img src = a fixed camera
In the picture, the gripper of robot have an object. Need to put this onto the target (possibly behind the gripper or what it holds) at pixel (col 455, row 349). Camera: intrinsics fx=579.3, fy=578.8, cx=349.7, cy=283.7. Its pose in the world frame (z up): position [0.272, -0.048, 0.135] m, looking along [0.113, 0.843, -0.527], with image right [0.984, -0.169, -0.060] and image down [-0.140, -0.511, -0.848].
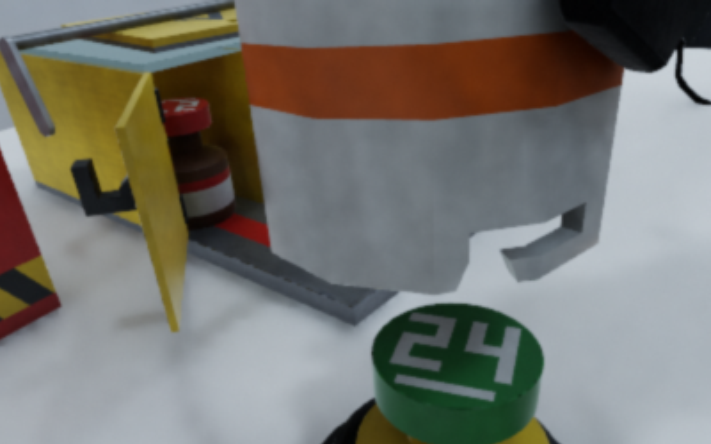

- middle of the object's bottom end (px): (427, 214)
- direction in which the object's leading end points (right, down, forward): [0.07, 0.88, 0.48]
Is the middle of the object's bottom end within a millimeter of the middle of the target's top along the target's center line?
no
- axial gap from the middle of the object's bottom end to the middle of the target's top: 2.25 cm
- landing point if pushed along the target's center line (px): (426, 309)
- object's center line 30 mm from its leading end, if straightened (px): (428, 52)
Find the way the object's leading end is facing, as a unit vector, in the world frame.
[0.00, -0.06, -1.00]
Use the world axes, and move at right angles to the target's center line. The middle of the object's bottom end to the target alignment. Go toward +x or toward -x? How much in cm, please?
+x, 0.18 cm
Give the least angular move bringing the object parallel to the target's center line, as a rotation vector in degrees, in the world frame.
[3, 0, 0]
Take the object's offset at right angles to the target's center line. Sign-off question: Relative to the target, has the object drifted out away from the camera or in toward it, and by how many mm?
Out away from the camera, 13.5 mm
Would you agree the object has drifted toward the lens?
No
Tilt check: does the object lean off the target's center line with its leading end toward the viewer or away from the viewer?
toward
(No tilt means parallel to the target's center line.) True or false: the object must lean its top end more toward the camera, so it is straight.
True
